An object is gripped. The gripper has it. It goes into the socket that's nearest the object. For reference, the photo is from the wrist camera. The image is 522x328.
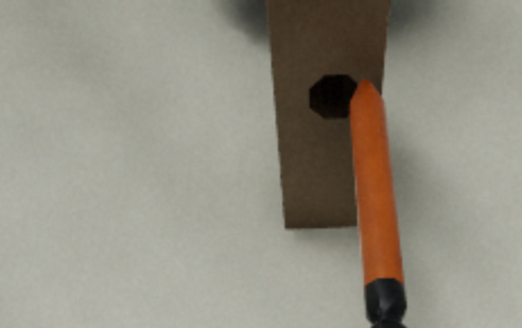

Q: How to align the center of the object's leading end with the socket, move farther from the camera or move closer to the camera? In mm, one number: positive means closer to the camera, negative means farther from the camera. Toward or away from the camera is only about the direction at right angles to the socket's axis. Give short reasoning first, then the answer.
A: Leading end at (365, 85), socket at (335, 97)
Gap along the axis ≈ 2.8 mm
Pushed straight in, it lands at (363, 75)
Its miss has a component of 18.9 px closer to the camera
Scale that way ≈ 4.24 px/mm
Offset = 18.9 / 4.24 = 4.5 mm
Final answer: -4.5
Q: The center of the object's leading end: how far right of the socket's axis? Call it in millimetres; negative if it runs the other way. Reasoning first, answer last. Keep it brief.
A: Leading end at (365, 85), socket at (335, 97)
Gap along the axis ≈ 2.8 mm
Pushed straight in, it lands at (363, 75)
Its miss has a component of 30.3 px right
Scale that way ≈ 5.12 px/mm
Offset = 30.3 / 5.12 = 5.9 mm
Final answer: 5.9
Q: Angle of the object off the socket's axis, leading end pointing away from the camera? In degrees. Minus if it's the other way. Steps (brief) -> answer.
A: Leading end at (365, 85)
50 mm back along its center line: (384, 298)
If it were straight, that would be at (388, 310)
The difference has a component of 11.7 px closer to the camera
At about 3.34 px/mm, that's 11.7 / 3.34 = 3.5 mm
Its tail end leans asin(3.5 / 50) = 4° that way, so its leading end points farther from the camera
Final answer: 4
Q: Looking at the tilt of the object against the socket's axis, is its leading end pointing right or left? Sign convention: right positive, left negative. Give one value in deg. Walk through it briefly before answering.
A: Leading end at (365, 85)
50 mm back along its center line: (384, 298)
If it were straight, that would be at (388, 310)
The difference has a component of 3.4 px left
At about 6.11 px/mm, that's 3.4 / 6.11 = 0.6 mm
Its tail end leans asin(0.6 / 50) = 1° that way, so its leading end points right
Final answer: 1
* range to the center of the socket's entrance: 16.0 cm
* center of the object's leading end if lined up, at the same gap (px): (336, 108)
